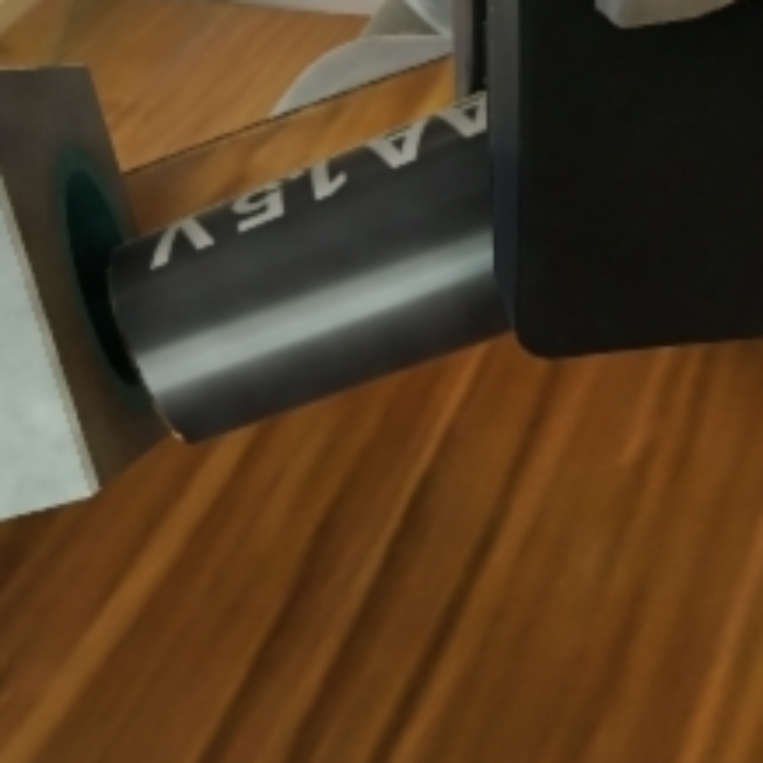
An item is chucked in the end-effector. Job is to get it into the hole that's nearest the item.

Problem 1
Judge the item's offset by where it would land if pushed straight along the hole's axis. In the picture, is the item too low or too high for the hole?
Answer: It's too low in the picture.
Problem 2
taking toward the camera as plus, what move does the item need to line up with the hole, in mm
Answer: -4 mm
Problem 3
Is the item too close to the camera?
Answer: Yes.
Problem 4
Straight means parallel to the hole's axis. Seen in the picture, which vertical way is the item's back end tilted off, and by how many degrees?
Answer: Up, 5°
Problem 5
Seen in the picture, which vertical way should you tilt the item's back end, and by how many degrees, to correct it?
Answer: Down, 5°
